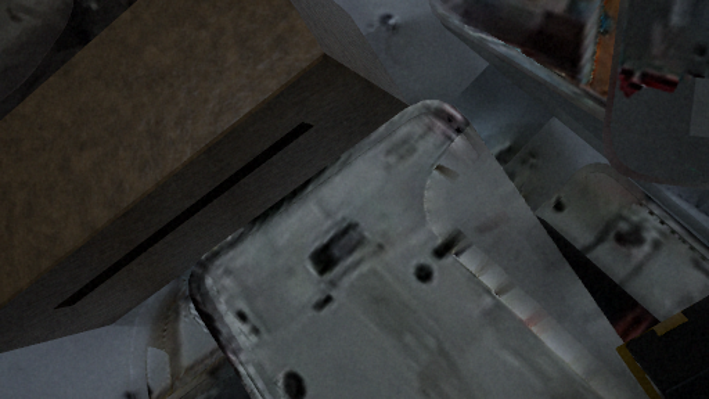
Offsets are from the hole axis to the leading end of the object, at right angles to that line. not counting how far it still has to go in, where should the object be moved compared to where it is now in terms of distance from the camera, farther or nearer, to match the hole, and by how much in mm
farther, 7 mm
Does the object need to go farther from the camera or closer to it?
Farther from the camera, by 7 mm.
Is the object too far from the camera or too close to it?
Too close to the camera, by 7 mm.
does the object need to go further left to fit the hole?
yes
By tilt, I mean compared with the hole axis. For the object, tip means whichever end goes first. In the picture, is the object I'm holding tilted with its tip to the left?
Yes
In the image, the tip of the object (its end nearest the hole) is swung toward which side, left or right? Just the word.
left
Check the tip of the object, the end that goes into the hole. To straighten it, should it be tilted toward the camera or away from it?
Away from it
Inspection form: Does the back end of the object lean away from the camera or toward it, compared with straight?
The back end leans 5° away from the camera.
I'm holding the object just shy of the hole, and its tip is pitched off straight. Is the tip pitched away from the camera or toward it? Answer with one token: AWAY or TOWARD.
TOWARD
